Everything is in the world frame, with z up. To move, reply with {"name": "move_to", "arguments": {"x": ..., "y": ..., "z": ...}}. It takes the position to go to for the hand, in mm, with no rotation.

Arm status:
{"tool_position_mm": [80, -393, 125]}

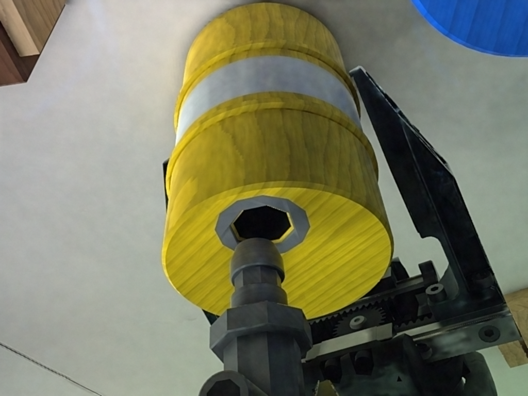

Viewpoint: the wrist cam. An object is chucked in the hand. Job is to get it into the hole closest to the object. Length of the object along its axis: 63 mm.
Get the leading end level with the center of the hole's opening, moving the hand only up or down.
{"name": "move_to", "arguments": {"x": 80, "y": -393, "z": 119}}
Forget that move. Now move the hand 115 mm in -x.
{"name": "move_to", "arguments": {"x": -35, "y": -393, "z": 125}}
